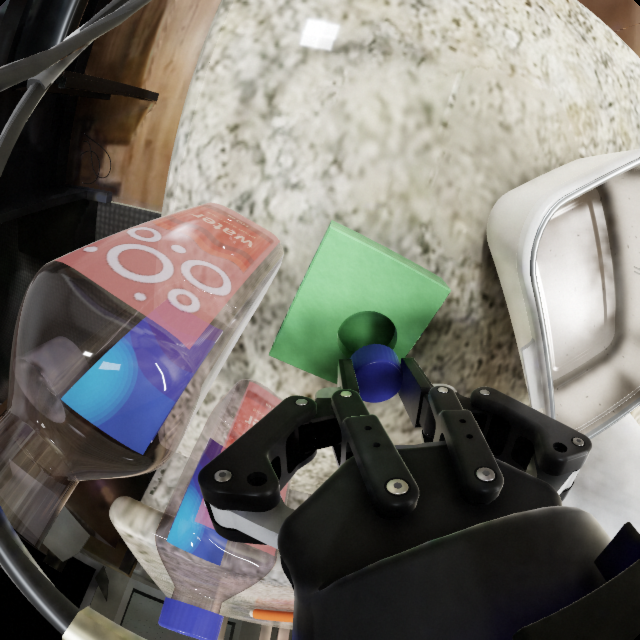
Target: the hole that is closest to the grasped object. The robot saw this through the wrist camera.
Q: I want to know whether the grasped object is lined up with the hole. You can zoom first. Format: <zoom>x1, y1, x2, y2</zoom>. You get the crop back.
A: <zoom>310, 290, 450, 430</zoom>
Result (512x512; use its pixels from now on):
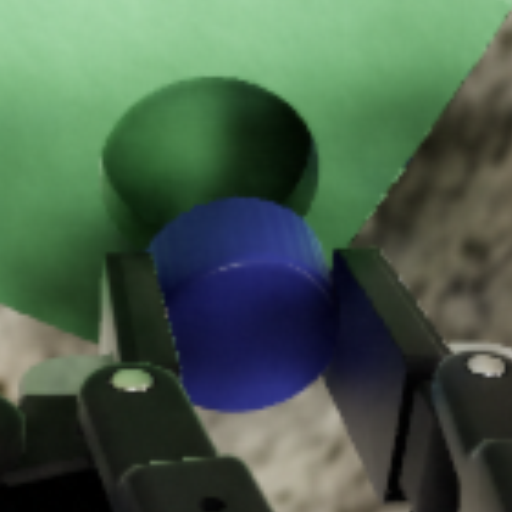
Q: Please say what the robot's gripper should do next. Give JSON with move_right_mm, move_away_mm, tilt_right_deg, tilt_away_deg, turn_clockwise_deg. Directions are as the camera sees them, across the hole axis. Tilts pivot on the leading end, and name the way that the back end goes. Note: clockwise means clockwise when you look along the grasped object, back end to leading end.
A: {"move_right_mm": -1.8, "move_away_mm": -17.7, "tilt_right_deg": -4, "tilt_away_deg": 1, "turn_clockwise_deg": 0}
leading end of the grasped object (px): (232, 279)
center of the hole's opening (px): (209, 177)
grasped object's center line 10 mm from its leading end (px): (241, 316)
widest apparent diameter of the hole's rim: 221 px
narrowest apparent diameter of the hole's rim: 190 px
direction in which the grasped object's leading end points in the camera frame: [0.01, -0.43, 0.90]
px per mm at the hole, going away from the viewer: 5.5
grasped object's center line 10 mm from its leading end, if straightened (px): (236, 317)
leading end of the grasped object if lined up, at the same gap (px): (210, 188)
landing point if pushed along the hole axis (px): (230, 267)
